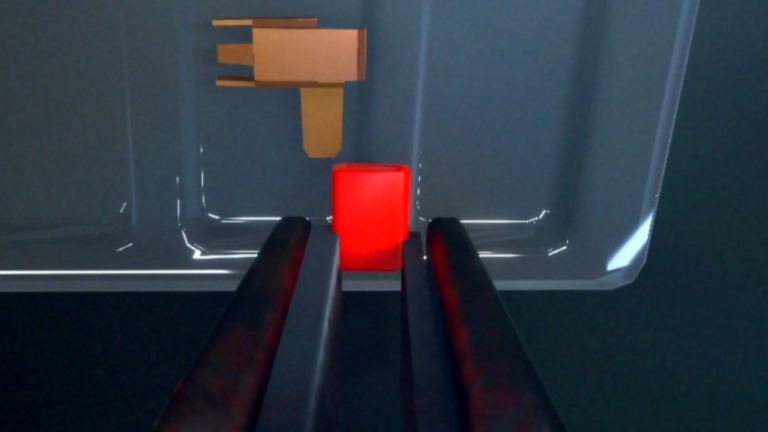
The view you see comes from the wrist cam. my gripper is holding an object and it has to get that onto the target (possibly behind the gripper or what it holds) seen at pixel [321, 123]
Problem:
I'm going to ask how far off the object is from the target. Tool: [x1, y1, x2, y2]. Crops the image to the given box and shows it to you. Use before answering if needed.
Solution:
[140, 0, 520, 380]
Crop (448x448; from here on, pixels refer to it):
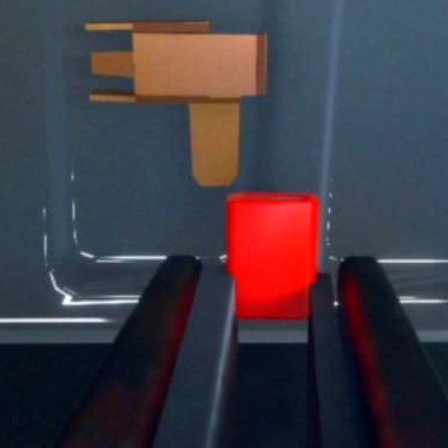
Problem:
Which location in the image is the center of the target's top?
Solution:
(214, 145)
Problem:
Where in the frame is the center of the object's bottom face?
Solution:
(271, 248)
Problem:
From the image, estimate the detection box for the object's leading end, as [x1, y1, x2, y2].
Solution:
[228, 189, 316, 305]
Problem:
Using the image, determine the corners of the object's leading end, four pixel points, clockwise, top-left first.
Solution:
(228, 189), (316, 191), (313, 305), (228, 304)
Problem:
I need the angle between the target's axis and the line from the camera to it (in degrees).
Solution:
13
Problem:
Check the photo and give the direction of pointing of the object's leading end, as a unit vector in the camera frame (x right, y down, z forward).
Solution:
[0.00, -0.30, 0.95]
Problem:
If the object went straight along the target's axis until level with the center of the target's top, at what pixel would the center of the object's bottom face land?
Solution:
(266, 235)
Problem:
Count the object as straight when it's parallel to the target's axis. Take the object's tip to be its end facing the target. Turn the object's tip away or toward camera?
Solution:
toward
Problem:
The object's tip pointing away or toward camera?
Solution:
away
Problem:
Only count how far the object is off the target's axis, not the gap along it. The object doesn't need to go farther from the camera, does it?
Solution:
No, it doesn't.
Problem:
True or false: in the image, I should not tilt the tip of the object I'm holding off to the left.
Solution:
False
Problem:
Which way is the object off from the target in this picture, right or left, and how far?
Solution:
Right, 2.1 mm
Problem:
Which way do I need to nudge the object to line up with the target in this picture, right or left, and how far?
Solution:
Left, 2.1 mm
